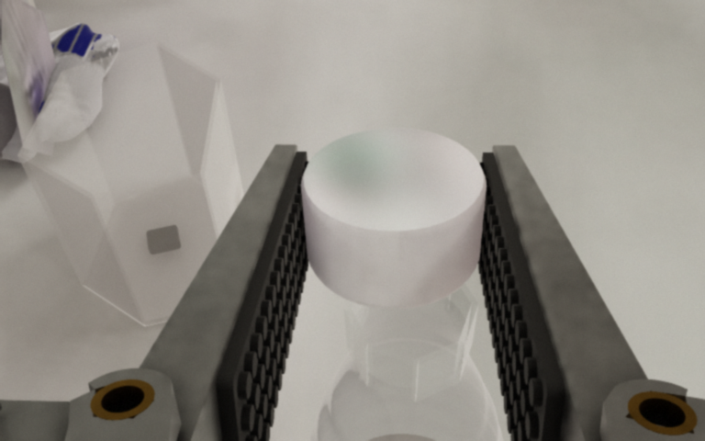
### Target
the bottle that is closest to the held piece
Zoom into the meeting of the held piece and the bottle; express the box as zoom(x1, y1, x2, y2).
zoom(190, 121, 510, 441)
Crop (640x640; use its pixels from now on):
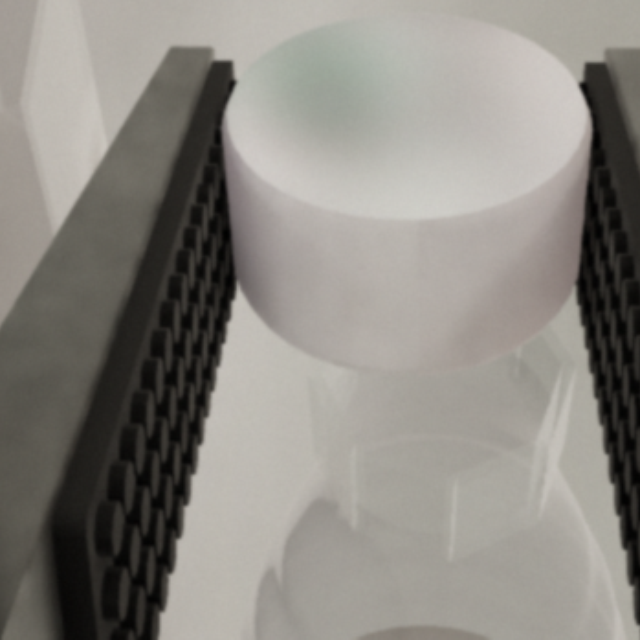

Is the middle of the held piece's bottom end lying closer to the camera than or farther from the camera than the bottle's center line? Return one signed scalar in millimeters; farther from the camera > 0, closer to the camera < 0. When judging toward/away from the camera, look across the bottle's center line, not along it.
+1.2

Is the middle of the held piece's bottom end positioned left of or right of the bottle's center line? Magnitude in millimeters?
left, 3.9 mm

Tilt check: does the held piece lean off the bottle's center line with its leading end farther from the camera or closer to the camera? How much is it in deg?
closer, 10°
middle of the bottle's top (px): [441, 370]
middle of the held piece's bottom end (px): [405, 263]
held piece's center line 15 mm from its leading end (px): [405, 138]
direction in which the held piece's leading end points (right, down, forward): [0.03, 0.79, 0.62]
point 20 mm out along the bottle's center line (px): [447, 248]
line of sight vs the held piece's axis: 50°
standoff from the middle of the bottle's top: 15.9 mm
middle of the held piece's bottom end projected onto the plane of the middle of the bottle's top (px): [403, 359]
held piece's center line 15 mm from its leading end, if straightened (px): [407, 158]
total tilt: 10°
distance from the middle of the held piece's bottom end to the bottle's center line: 4.1 mm
